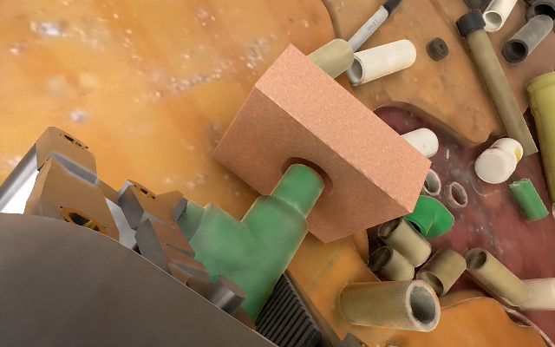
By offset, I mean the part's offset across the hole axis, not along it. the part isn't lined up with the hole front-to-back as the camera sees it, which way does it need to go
back, away from the camera
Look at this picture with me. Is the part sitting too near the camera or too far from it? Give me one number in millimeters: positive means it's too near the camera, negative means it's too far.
+5.2 mm
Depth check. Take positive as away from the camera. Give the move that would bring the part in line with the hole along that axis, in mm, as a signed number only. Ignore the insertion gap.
+5.2
